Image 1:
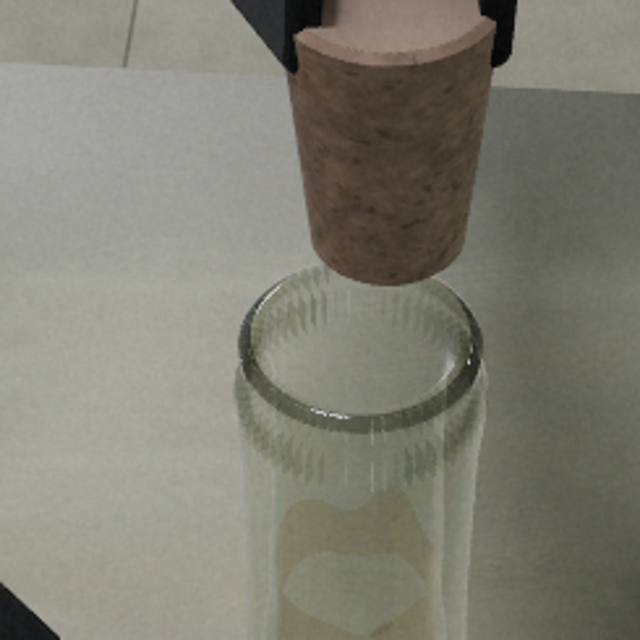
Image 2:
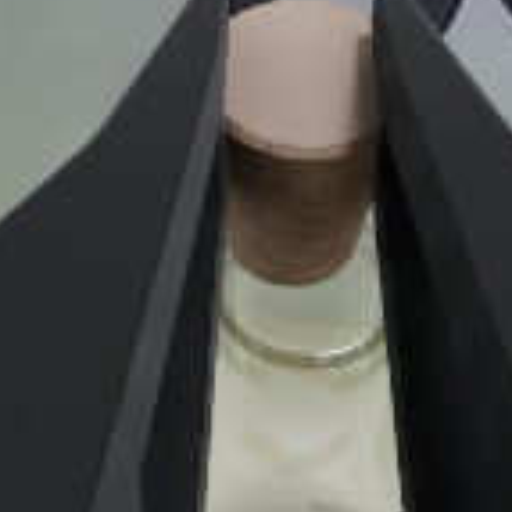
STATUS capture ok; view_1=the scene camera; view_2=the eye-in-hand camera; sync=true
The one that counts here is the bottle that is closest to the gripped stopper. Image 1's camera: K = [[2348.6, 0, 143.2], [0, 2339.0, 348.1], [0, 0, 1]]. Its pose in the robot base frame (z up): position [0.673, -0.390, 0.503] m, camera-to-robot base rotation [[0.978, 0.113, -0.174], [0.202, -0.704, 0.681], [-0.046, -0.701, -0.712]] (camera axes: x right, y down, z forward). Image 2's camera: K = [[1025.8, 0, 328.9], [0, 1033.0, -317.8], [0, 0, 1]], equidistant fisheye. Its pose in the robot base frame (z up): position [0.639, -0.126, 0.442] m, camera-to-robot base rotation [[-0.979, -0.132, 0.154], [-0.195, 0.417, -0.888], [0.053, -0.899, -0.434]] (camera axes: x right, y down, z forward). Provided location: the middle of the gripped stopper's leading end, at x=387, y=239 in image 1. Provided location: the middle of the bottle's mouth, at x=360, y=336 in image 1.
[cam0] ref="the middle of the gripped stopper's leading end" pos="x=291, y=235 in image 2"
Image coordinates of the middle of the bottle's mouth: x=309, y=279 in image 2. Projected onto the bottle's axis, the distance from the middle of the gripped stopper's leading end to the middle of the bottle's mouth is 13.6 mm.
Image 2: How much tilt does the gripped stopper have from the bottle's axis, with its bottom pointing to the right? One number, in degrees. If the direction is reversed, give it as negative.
-1
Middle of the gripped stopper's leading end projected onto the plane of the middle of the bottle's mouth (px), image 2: x=288, y=287
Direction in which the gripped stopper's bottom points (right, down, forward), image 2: [-0.07, 0.89, 0.45]

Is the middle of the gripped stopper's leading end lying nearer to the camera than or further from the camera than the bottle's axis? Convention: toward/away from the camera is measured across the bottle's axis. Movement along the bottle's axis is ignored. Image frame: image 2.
Nearer
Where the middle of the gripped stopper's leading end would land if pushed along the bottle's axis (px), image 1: x=384, y=326
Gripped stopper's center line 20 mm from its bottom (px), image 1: x=389, y=95
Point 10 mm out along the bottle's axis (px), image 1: x=361, y=272

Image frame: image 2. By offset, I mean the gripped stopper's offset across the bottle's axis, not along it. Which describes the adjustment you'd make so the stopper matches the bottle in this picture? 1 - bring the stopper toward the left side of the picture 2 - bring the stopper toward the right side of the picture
2
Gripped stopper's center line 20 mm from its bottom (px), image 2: x=299, y=144
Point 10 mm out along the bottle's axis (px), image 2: x=312, y=242
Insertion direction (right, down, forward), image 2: [-0.05, 0.90, 0.43]
